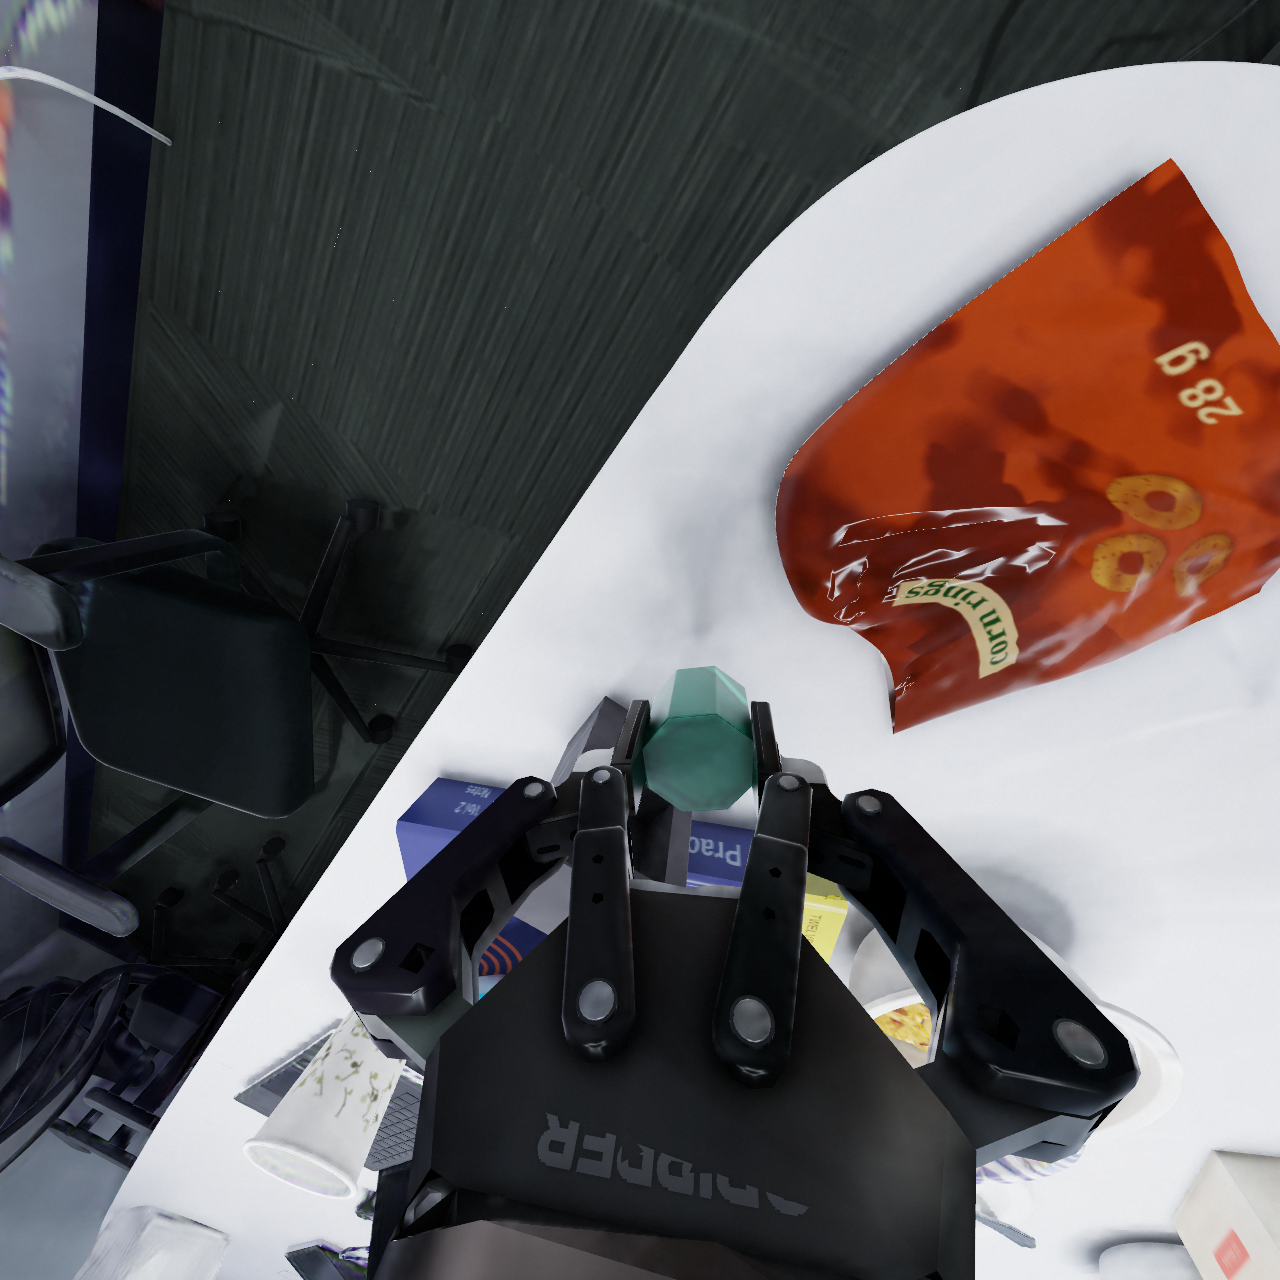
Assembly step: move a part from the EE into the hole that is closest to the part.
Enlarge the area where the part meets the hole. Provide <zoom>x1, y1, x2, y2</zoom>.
<zoom>520, 610, 860, 950</zoom>
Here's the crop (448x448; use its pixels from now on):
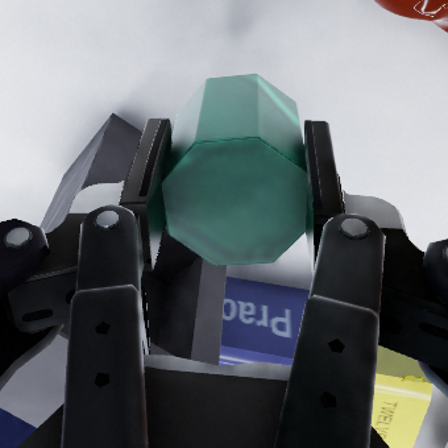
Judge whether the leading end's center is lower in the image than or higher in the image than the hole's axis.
higher
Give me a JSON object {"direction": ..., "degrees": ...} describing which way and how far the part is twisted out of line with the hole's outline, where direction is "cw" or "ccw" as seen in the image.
{"direction": "cw", "degrees": 2.9}
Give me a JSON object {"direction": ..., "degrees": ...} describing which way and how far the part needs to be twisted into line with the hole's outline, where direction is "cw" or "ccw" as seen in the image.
{"direction": "ccw", "degrees": 2.9}
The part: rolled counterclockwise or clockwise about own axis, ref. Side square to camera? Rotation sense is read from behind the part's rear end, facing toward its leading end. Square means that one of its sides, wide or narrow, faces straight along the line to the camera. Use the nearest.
counterclockwise
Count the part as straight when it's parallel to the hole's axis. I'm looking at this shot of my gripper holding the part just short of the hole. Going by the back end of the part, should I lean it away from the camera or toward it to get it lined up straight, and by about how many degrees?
Toward the camera, 5.4°
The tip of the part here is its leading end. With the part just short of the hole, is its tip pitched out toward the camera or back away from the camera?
Out toward the camera
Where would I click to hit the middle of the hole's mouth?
(146, 272)
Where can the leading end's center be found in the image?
(197, 205)
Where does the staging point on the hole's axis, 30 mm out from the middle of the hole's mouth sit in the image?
(201, 218)
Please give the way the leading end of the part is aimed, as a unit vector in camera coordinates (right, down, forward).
[-0.57, 0.73, 0.36]
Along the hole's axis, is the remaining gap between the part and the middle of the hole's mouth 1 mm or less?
no
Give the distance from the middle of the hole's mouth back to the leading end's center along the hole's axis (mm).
32.2 mm
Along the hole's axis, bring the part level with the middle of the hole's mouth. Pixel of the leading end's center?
(139, 264)
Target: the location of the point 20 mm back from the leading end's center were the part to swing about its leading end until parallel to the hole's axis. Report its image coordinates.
(239, 163)
